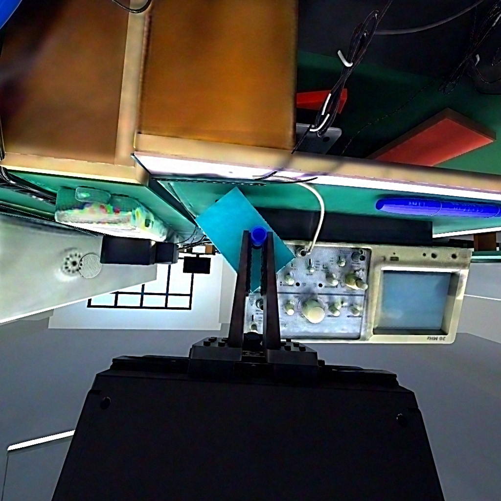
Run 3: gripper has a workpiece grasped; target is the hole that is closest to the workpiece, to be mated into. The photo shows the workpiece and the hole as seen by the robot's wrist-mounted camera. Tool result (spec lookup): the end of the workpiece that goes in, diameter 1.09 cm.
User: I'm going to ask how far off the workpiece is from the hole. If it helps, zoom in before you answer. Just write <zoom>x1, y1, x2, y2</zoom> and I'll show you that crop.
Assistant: <zoom>190, 190, 290, 290</zoom>
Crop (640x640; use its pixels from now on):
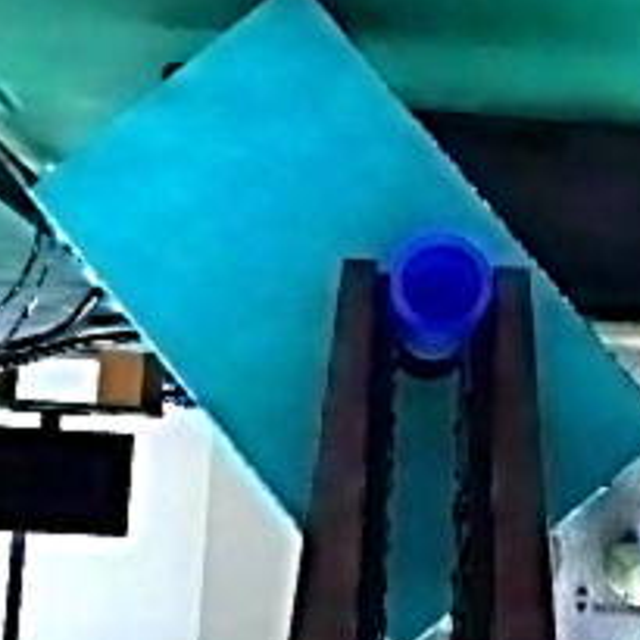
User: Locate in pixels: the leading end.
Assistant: (432,327)
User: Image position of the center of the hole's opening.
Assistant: (428,339)
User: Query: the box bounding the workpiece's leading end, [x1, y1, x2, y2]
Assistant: [398, 293, 466, 362]
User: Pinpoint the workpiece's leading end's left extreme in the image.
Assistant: (397,327)
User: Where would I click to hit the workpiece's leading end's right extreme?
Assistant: (467,327)
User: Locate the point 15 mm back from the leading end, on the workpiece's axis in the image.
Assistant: (437,304)
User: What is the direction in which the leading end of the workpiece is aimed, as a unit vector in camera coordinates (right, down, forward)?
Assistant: [0.01, 0.13, 0.99]
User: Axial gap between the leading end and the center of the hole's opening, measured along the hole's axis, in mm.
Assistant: Can't tell exactly from nearly end-on: roughly 7 to 23 mm. A side view would settle it.
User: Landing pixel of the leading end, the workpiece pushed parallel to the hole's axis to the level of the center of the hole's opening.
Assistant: (428,340)
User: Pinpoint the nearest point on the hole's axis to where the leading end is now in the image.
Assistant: (431,327)
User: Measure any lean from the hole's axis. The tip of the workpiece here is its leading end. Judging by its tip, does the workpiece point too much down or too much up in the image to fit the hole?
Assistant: down
